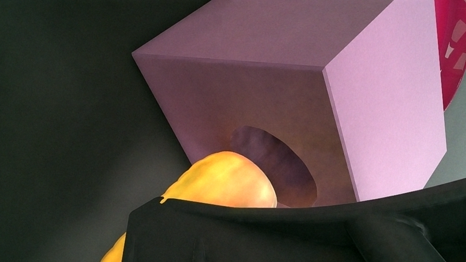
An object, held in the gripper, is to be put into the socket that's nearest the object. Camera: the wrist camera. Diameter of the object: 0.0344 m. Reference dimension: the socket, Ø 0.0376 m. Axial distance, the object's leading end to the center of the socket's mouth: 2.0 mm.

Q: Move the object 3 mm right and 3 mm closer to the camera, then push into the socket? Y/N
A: No. Tilt the object's tail end 13 degrees closer to the camera, pivoting on its leading end. Then make that move, and push it straight in.
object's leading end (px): (257, 168)
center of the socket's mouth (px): (270, 169)
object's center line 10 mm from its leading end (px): (237, 188)
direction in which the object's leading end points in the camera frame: [0.69, -0.67, 0.26]
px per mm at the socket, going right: 2.9
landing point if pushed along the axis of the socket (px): (260, 165)
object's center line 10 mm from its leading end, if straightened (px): (239, 187)
